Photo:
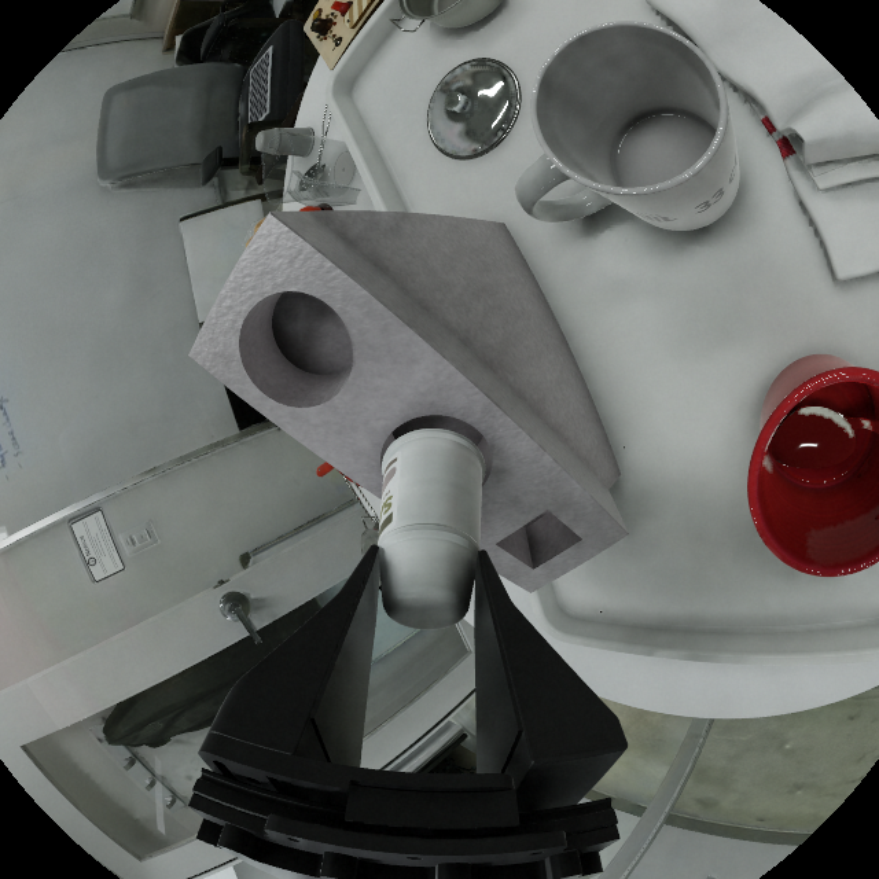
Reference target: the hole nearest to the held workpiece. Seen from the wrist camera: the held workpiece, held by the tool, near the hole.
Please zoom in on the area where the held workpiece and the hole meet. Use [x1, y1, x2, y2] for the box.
[270, 330, 560, 620]
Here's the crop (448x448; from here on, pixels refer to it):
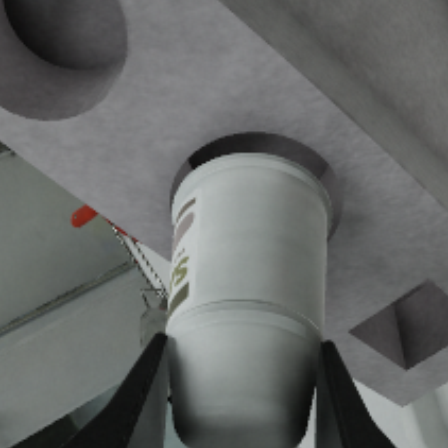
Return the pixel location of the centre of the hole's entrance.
[256, 207]
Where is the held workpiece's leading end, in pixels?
[252, 214]
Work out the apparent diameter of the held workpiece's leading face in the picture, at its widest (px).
158
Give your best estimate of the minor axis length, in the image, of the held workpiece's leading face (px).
115
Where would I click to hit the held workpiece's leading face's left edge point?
[173, 211]
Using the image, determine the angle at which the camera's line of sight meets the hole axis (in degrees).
37.0
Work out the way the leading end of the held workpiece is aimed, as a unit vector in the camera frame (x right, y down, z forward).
[0.02, -0.63, 0.78]
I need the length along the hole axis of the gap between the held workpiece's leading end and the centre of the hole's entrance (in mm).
3.3
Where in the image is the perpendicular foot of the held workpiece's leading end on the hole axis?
[256, 214]
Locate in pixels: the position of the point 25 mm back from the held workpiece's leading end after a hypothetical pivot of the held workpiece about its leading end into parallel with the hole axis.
[249, 274]
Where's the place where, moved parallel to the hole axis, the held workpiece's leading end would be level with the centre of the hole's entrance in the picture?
[252, 208]
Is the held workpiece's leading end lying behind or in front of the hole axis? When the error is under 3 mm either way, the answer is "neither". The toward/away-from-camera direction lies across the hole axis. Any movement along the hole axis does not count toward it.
neither
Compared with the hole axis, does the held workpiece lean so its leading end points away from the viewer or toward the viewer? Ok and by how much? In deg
5.7 deg toward
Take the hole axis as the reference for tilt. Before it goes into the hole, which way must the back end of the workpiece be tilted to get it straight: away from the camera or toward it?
The back end must be tilted 5.7° toward the camera.
